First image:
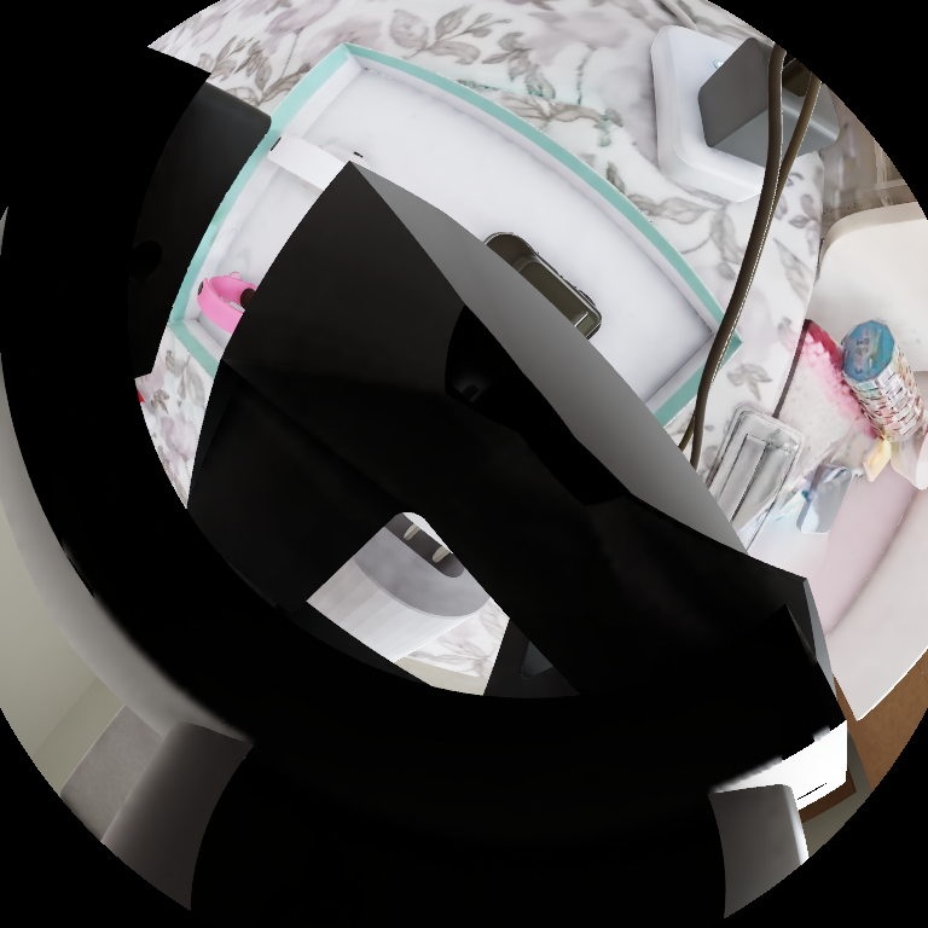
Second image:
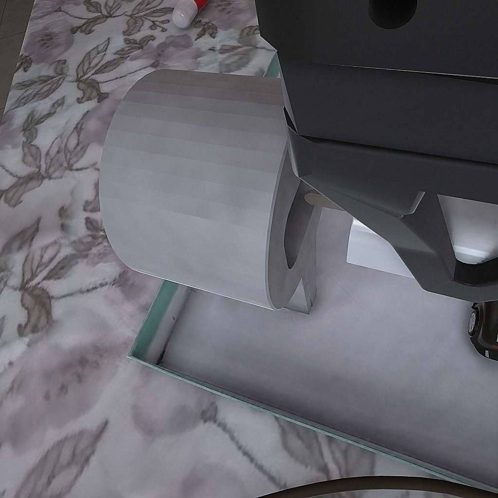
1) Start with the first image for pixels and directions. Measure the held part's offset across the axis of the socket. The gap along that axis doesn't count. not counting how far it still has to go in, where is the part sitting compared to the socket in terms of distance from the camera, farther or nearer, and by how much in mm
nearer, 14.8 mm

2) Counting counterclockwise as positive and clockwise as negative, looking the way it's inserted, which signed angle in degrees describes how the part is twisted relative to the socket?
2°

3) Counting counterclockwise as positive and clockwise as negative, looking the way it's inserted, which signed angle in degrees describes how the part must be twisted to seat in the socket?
-2°

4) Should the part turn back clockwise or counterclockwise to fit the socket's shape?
clockwise

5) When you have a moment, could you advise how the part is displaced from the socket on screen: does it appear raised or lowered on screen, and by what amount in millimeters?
Lowered, 5.4 mm

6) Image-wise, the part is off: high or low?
Low

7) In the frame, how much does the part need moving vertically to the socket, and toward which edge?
5.4 mm, toward the top edge
